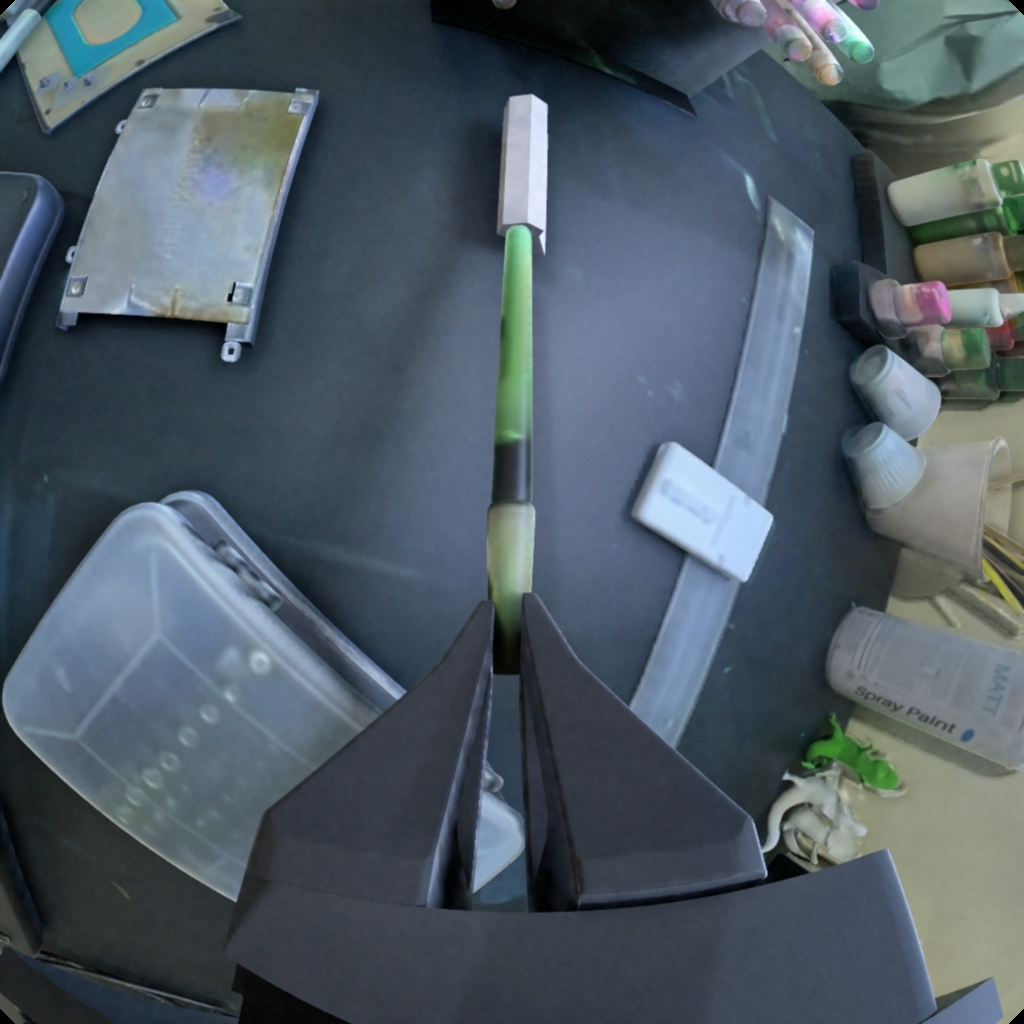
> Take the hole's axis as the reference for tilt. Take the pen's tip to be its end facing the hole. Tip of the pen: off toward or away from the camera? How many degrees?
Away, 20°
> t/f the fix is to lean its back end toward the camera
false
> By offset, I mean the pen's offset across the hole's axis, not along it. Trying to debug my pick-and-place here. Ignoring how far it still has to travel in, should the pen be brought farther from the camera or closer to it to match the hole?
Farther
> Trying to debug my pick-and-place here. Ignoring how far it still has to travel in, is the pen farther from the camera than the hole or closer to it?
Closer
